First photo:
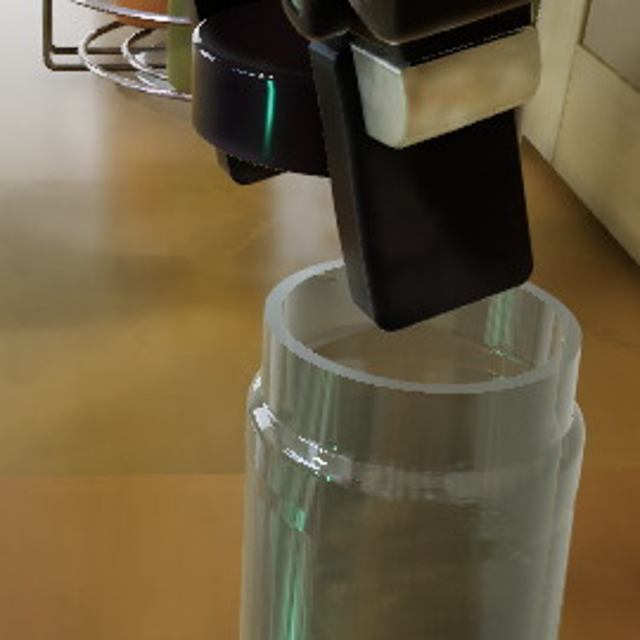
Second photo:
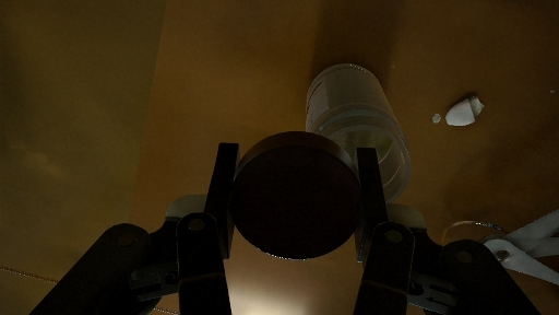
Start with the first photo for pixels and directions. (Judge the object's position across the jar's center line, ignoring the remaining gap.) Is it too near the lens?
No

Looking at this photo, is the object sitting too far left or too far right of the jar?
It's sitting too far left.

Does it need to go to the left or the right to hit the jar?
right
